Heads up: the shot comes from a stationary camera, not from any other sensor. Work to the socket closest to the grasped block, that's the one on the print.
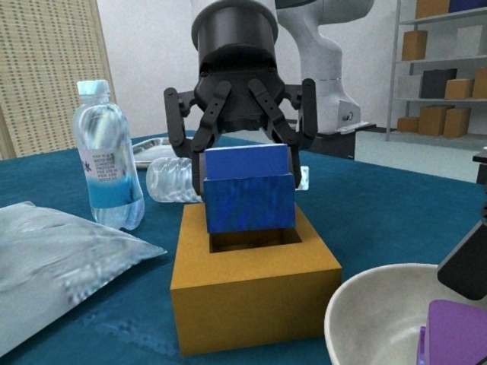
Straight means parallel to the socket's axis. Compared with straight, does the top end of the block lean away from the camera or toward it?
away
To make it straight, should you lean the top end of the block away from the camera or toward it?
toward
